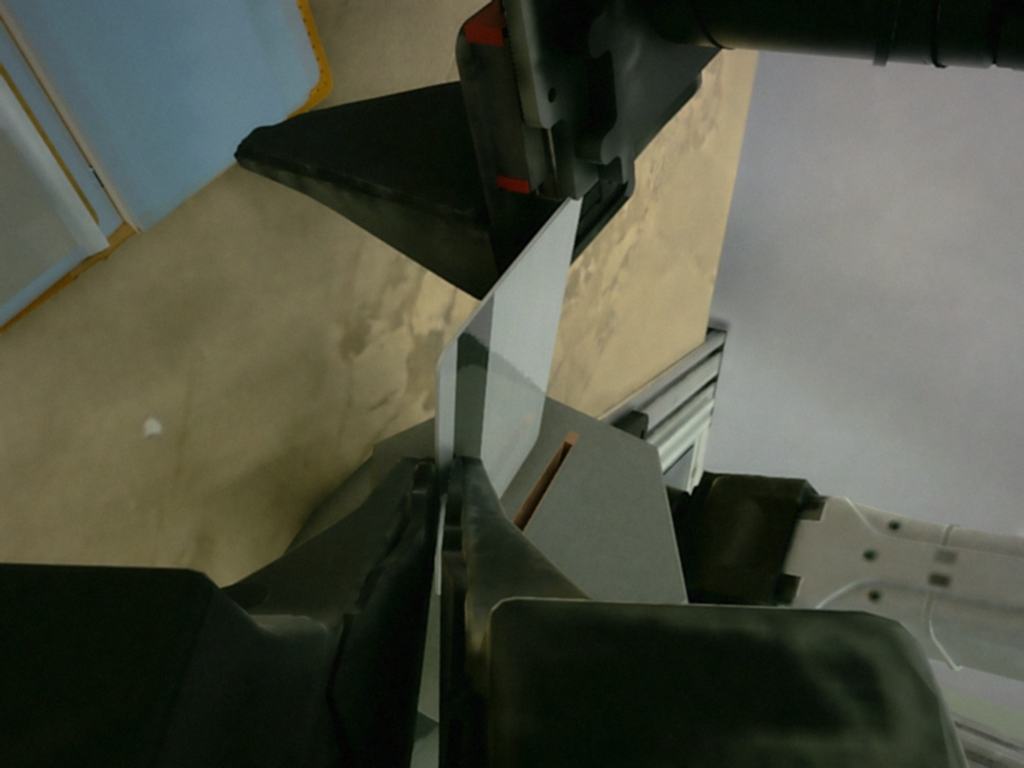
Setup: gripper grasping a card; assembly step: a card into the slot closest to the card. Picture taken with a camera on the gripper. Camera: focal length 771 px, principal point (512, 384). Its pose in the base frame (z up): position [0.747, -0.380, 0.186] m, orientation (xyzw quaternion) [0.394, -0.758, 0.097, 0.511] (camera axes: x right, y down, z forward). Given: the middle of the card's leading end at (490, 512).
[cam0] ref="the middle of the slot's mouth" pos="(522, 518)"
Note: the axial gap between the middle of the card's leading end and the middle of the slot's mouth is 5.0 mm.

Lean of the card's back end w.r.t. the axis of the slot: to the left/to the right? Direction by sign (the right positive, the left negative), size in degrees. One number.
-1

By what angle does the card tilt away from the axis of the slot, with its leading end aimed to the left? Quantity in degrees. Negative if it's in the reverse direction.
-1

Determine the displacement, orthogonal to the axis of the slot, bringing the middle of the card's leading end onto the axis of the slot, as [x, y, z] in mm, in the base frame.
[-2.1, -5.7, 6.7]

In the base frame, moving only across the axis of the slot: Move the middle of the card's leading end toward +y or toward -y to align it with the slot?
-y

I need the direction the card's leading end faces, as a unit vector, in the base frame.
[-0.97, 0.05, -0.26]

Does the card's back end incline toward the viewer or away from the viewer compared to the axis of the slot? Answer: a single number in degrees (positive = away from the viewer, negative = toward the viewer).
1

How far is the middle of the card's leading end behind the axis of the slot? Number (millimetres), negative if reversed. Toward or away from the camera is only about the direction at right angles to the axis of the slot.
-3

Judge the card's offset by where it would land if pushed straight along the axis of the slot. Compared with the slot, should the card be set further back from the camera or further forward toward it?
Further back

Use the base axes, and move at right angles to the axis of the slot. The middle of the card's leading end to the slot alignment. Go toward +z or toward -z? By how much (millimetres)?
7 mm +z

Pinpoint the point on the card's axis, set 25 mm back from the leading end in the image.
(496, 457)

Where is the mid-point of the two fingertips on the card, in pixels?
(443, 443)

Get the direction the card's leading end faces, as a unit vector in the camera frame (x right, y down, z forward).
[-0.08, 0.64, 0.77]

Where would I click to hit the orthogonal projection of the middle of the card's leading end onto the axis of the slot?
(524, 508)

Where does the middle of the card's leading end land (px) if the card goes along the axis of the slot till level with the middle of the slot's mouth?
(489, 521)

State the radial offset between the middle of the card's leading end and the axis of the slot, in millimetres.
9
